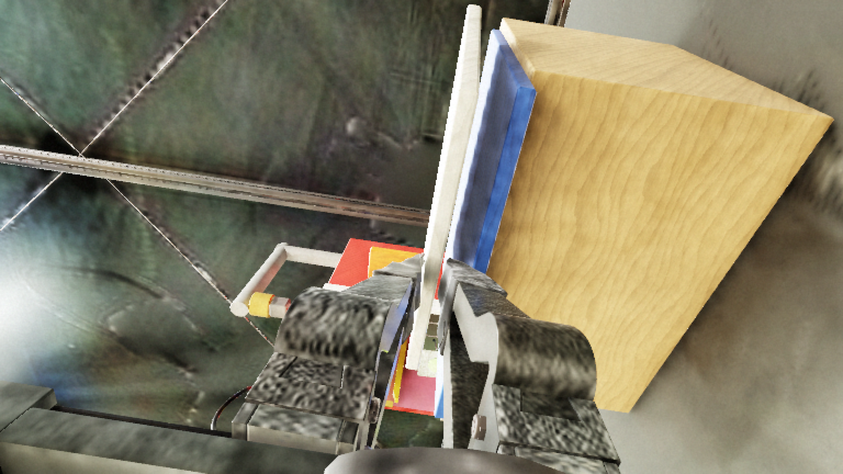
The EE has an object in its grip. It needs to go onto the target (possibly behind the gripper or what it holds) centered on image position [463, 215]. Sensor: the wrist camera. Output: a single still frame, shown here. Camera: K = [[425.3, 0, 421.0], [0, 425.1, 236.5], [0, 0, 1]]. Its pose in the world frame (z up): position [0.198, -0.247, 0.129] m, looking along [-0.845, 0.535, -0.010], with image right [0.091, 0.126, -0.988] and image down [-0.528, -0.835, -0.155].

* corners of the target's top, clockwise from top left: (491, 27), (518, 85), (433, 419), (442, 266)
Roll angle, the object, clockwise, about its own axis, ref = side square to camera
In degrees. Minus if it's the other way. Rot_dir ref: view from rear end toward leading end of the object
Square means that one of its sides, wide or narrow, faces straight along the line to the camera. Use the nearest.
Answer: +34
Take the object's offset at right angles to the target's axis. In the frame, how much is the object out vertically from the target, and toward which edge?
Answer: 9.0 mm, toward the top edge
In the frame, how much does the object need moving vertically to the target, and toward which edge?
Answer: 9.0 mm, toward the bottom edge
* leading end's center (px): (448, 194)
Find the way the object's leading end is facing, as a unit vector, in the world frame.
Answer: [0.00, -0.02, -1.00]
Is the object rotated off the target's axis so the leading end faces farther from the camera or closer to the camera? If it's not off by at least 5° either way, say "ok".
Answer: ok
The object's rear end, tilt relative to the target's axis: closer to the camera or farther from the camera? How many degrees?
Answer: farther, 1°
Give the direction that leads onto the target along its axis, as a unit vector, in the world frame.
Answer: [0.00, 0.00, -1.00]
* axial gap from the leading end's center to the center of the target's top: 11.5 mm
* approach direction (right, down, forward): [0.99, 0.15, 0.01]
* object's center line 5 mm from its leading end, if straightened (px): (437, 192)
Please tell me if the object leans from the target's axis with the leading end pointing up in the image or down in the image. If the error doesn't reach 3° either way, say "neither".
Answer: neither
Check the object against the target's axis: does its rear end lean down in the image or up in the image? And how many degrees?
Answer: up, 1°
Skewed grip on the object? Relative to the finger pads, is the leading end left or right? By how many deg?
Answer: right, 89°
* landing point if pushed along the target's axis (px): (474, 198)
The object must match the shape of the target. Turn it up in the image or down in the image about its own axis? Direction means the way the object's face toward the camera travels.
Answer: up
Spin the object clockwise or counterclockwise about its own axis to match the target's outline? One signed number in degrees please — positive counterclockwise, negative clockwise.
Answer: +7
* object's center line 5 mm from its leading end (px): (437, 192)
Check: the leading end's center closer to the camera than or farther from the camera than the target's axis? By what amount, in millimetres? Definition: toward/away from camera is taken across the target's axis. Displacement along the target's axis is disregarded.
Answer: Can't tell exactly from this view: probably between 45.0 mm closer and 22.0 mm closer. A closer look or another angle would help.
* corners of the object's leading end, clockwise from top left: (481, 5), (480, 92), (417, 371), (436, 235)
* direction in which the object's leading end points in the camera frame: [0.99, 0.17, 0.00]
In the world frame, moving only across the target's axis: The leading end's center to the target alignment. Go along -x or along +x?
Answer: -x
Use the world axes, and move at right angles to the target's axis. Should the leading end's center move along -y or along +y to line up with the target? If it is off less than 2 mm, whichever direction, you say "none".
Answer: +y
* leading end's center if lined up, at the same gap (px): (442, 212)
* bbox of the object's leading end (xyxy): [417, 5, 481, 371]
